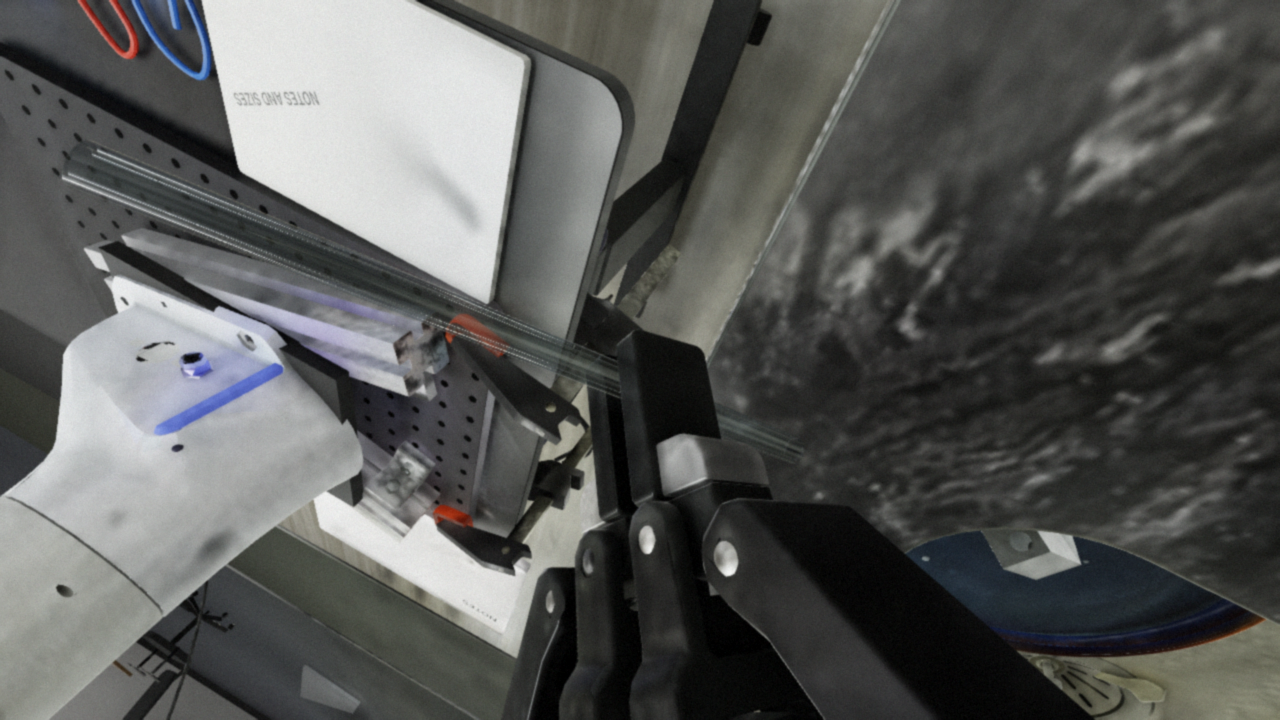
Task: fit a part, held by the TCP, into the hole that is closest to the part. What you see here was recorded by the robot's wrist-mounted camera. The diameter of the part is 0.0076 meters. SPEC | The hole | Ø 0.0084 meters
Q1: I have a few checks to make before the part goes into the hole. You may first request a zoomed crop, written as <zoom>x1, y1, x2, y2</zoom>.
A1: <zoom>690, 290, 1100, 700</zoom>
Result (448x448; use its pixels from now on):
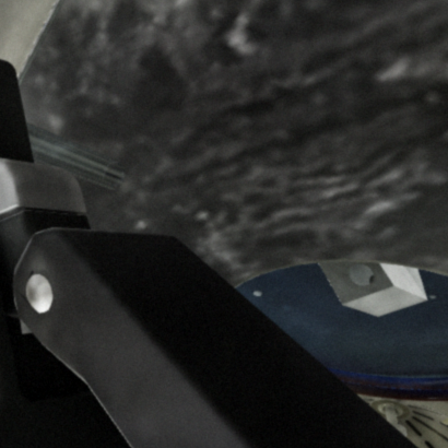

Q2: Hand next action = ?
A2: Swing the part's rear end 7° toward the viewer, pivoting on its leading end. Shift the part 0.8 mm toward the top of the picture. Then guide it straight in.

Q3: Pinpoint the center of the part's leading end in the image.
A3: [114, 175]

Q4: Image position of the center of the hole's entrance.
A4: [361, 274]

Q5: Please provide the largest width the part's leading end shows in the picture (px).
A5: 30 px

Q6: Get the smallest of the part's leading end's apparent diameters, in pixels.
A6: 22 px

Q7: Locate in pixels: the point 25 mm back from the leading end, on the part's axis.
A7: [39, 145]

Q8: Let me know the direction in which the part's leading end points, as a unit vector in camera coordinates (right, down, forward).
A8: [0.82, 0.35, 0.44]

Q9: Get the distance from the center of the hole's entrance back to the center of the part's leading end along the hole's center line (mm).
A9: 166.0 mm

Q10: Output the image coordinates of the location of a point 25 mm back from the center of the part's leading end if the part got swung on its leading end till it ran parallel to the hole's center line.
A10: [47, 147]

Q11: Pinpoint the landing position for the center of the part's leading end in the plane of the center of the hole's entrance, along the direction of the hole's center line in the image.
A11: [360, 276]
